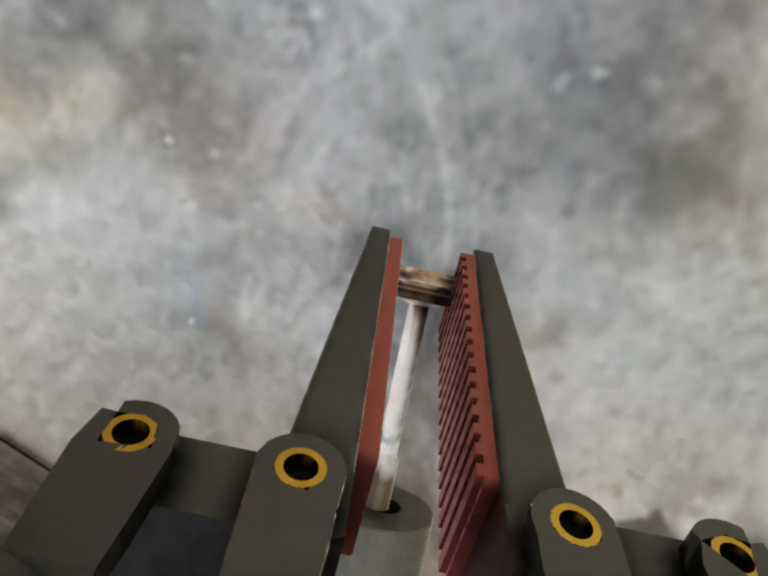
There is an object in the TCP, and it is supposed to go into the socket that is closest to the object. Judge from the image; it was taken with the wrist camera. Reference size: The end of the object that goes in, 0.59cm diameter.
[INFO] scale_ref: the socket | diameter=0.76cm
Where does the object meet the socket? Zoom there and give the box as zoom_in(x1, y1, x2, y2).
zoom_in(270, 350, 480, 560)
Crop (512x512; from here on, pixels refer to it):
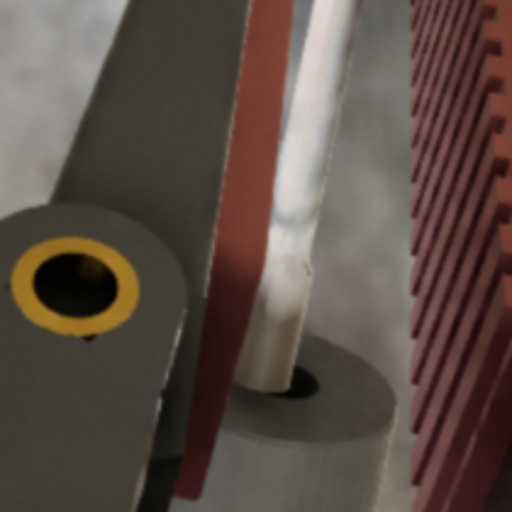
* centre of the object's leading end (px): (258,380)
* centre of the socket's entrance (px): (280,379)
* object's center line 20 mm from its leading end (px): (302,172)
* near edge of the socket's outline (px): (277,397)
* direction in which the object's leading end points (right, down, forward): [-0.21, 0.98, 0.00]
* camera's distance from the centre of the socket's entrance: 15.7 cm
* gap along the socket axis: 2 mm
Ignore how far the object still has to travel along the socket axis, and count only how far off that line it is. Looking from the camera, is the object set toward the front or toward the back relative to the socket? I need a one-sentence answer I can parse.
It is set toward the front.
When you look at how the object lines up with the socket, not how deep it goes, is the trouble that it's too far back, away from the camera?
No
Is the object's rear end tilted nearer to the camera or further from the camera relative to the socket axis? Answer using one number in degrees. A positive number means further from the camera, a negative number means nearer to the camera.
7
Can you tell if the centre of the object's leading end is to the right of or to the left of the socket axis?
left
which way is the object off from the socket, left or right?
left
